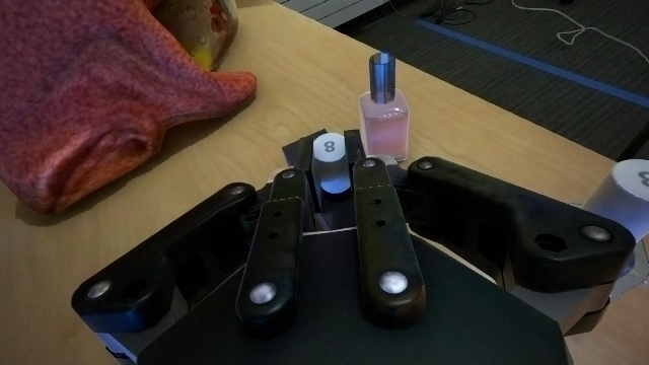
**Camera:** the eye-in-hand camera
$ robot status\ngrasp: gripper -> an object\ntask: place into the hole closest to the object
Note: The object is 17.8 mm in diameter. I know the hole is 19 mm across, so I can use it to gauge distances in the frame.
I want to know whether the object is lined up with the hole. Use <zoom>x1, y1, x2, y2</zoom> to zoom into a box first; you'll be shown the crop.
<zoom>270, 110, 380, 220</zoom>
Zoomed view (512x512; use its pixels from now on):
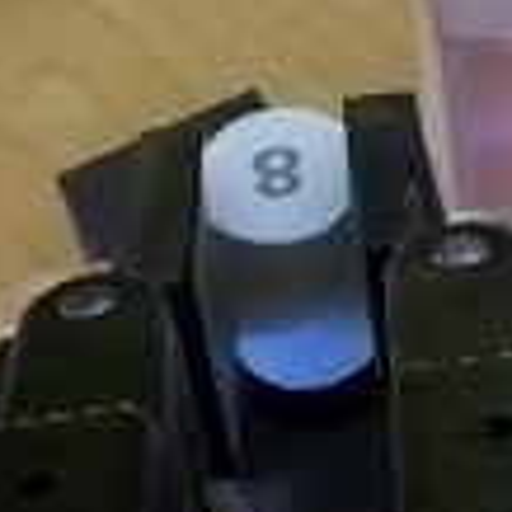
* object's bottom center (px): (307, 321)
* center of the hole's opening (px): (319, 363)
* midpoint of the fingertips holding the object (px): (287, 189)
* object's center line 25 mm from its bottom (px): (280, 187)
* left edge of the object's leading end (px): (231, 337)
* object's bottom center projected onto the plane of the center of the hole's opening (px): (311, 341)
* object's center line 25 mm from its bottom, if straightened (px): (274, 160)
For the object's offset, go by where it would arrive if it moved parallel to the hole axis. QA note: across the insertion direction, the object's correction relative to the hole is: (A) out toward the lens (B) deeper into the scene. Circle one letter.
A
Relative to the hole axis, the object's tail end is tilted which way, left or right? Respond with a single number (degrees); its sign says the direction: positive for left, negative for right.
0
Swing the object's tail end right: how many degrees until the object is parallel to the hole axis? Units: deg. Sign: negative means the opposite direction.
0
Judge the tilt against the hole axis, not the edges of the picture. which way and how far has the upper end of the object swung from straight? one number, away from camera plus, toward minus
-9°
